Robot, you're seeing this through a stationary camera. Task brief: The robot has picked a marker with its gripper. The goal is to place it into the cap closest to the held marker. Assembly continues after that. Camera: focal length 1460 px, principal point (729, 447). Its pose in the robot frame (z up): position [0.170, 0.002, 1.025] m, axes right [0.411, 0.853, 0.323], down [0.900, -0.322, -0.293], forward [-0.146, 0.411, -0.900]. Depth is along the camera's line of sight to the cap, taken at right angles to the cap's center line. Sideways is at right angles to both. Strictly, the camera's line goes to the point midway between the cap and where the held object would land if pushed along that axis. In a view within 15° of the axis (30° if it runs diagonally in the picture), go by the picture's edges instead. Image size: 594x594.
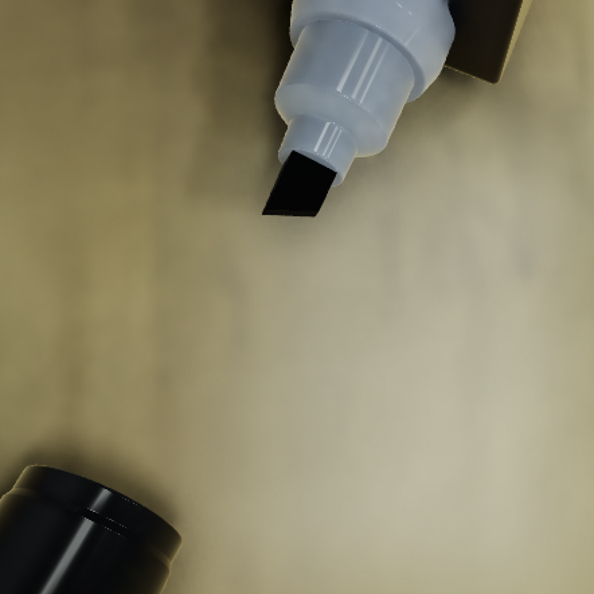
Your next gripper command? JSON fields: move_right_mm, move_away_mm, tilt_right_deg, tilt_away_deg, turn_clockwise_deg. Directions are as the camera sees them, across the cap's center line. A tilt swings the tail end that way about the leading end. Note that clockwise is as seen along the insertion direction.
{"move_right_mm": -0.6, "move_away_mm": 2.5, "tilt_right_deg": 5, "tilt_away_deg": -1, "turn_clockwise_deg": 0}

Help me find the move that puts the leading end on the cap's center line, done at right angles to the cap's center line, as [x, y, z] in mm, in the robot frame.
[-0.7, -0.7, -2.3]

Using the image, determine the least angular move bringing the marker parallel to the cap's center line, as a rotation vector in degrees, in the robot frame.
[0, 0, -5]
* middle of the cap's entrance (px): (106, 504)
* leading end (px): (277, 219)
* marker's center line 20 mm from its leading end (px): (347, 61)
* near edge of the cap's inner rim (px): (113, 491)
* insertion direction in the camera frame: [-0.33, 0.86, -0.40]
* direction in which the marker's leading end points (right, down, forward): [-0.25, 0.89, -0.38]
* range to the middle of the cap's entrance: 14.7 cm
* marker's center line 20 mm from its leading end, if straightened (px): (363, 68)
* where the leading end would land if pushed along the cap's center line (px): (114, 502)
